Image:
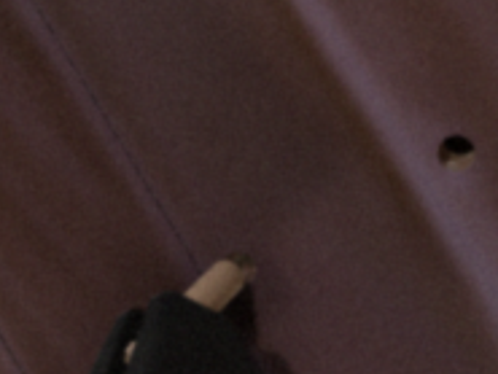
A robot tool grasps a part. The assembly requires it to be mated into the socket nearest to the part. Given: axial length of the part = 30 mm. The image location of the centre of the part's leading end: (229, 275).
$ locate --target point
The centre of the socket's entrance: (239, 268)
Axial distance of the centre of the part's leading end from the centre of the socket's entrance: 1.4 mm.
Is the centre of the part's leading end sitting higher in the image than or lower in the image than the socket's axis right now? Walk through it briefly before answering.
Leading end at (229, 275), socket at (239, 268)
Gap along the axis ≈ 1.4 mm
Pushed straight in, it lands at (232, 272)
Its miss has a component of 5.1 px toward the bottom of the picture
Scale that way ≈ 5.95 px/mm
Offset = 5.1 / 5.95 = 0.9 mm
Answer: Lower

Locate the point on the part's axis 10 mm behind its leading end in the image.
(203, 301)

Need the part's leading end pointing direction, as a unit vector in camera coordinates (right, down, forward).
[0.44, -0.23, 0.87]

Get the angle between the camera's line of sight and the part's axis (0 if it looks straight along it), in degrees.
34
